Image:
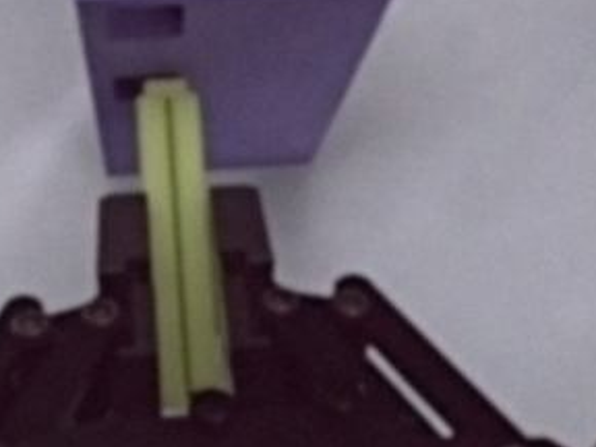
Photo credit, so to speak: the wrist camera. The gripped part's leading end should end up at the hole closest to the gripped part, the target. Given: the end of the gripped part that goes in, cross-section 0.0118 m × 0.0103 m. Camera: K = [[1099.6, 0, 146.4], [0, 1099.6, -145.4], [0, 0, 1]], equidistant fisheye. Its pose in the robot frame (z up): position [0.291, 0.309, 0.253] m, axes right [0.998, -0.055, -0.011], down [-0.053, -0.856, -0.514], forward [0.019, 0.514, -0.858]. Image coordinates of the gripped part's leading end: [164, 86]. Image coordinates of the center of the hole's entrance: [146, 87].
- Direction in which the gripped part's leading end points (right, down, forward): [-0.06, -0.87, 0.50]

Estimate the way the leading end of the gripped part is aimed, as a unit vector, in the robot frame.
[0.00, 1.00, 0.02]
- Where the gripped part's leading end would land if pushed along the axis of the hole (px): [164, 74]

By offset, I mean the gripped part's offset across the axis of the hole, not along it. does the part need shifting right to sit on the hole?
no

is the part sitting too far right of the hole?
yes

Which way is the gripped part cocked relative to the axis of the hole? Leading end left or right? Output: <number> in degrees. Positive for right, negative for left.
0

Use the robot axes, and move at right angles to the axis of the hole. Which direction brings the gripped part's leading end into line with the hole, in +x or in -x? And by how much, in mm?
-x, 3.1 mm
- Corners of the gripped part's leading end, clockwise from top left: [143, 79], [186, 76], [185, 93], [144, 96]

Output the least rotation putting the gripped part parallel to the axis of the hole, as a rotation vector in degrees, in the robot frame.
[-1, 0, 0]

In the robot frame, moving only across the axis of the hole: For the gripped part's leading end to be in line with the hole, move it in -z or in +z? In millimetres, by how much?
-z, 6.8 mm
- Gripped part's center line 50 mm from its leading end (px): [184, 375]
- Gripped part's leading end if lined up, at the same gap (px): [147, 99]

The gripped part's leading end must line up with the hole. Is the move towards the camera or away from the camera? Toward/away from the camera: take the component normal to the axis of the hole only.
Away

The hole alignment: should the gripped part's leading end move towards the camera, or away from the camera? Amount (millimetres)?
Away, 6.7 mm

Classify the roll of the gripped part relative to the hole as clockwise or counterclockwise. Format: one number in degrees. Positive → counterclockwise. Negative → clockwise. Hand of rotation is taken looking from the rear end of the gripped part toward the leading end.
0

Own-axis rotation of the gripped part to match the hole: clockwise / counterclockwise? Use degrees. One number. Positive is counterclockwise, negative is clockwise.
0
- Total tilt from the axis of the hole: 1°
